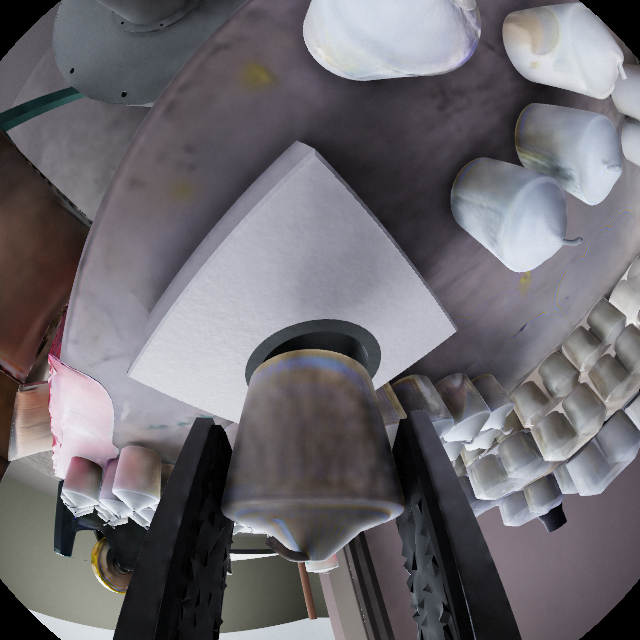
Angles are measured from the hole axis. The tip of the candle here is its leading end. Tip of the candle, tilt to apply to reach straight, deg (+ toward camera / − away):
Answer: 3°

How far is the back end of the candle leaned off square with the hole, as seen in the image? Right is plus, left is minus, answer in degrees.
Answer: -9°

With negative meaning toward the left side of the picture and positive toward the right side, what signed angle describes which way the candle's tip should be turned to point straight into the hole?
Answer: -9°

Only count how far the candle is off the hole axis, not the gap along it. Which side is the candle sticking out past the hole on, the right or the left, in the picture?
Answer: left

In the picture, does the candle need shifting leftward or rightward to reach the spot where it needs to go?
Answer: It needs shifting rightward.

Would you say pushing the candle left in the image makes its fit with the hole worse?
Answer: Yes

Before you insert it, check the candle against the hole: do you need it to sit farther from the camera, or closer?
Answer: Farther

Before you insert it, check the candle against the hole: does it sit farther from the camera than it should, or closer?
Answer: Closer
